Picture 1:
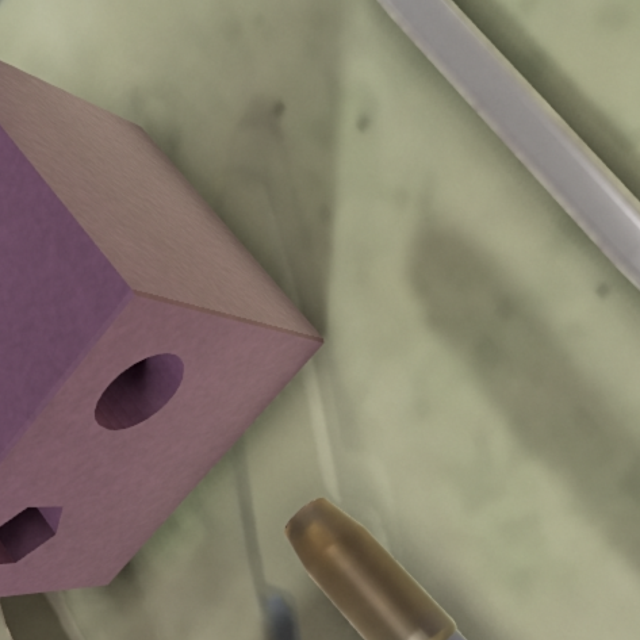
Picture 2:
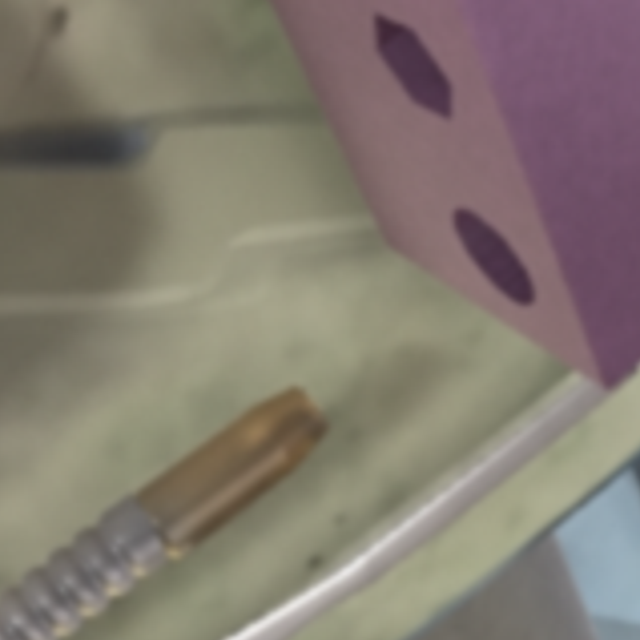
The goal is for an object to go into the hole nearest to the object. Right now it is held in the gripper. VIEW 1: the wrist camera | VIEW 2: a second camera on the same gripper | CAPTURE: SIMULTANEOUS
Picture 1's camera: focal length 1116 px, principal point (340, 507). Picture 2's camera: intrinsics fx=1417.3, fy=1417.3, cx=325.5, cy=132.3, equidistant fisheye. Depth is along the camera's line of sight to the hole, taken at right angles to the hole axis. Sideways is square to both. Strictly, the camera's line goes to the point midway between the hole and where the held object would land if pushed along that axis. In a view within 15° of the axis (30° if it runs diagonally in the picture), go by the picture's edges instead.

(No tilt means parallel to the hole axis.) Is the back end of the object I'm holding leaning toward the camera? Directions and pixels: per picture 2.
No.
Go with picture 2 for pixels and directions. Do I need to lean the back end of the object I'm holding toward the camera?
Yes.
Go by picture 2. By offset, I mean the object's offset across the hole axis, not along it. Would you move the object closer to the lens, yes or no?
Yes
